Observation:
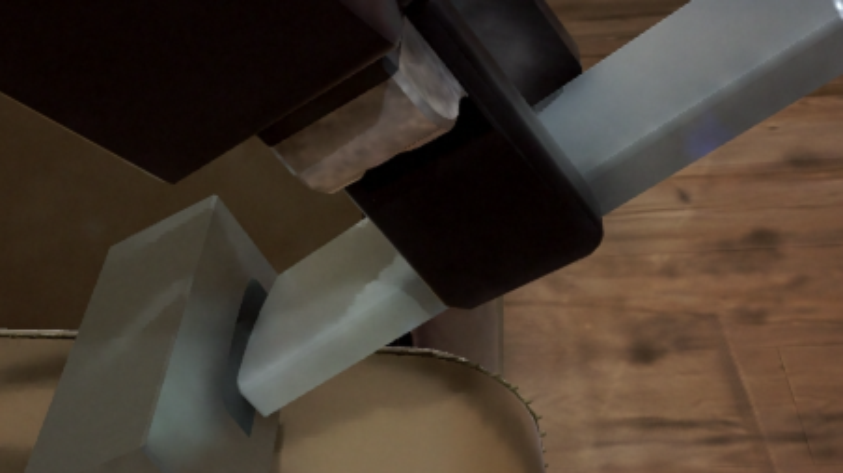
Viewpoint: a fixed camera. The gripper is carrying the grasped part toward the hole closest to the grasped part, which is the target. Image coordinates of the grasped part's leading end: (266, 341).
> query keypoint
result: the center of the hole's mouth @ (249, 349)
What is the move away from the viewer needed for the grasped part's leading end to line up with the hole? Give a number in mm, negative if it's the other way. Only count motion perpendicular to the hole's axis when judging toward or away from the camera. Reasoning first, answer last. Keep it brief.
Leading end at (266, 341), hole at (249, 349)
Gap along the axis ≈ 3.6 mm
Pushed straight in, it lands at (246, 350)
Its miss has a component of 2.7 px toward the viewer
Scale that way ≈ 3.03 px/mm
Offset = 2.7 / 3.03 = 0.9 mm
Final answer: 0.9
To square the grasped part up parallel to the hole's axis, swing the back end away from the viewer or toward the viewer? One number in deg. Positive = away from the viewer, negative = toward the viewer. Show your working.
If it were straight, the grasped part would be seen about 64° from end-on
It's seen about 59° from end-on
Its back end leans 64 - 59 = 5° toward the viewer, so its leading end points away from the viewer
Final answer: 5
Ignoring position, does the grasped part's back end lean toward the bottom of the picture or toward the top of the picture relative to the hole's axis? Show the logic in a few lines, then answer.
Leading end at (266, 341)
50 mm back along its center line: (551, 160)
If it were straight, that would be at (584, 202)
The difference has a component of 51.0 px toward the top of the picture
At about 7.78 px/mm, that's 51.0 / 7.78 = 6.6 mm
Its back end leans asin(6.6 / 50) = 8° that way, so its leading end points toward the bottom of the picture
Final answer: up
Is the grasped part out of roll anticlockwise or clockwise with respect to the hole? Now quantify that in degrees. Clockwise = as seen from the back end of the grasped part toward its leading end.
6° clockwise
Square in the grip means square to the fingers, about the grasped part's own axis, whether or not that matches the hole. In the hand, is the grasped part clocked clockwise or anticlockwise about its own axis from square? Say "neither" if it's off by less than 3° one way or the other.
clockwise
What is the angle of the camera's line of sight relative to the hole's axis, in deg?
63
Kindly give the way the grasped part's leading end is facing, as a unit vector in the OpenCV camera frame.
[-0.72, 0.46, 0.52]
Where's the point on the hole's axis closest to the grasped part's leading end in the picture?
(269, 340)
